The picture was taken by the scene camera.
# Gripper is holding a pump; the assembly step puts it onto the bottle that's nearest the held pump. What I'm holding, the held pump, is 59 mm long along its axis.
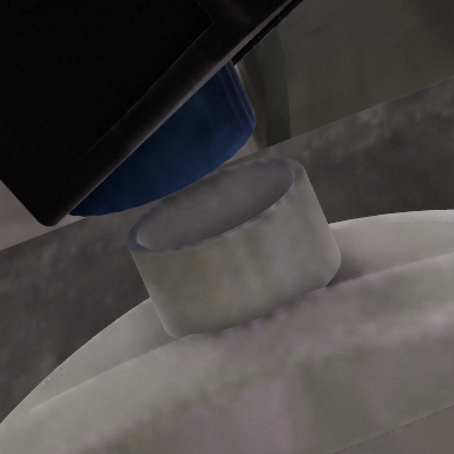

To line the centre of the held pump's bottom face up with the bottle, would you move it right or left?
Right

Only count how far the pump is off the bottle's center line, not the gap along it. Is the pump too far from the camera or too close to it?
Too far from the camera, by 3.8 mm.

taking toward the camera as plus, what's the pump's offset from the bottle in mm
-3.8 mm
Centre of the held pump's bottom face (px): (156, 163)
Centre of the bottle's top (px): (214, 204)
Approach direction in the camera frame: [0.38, 0.85, 0.36]
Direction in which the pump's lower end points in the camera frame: [0.39, 0.85, 0.36]
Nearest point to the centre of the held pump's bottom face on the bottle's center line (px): (194, 156)
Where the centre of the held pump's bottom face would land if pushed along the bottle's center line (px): (177, 211)
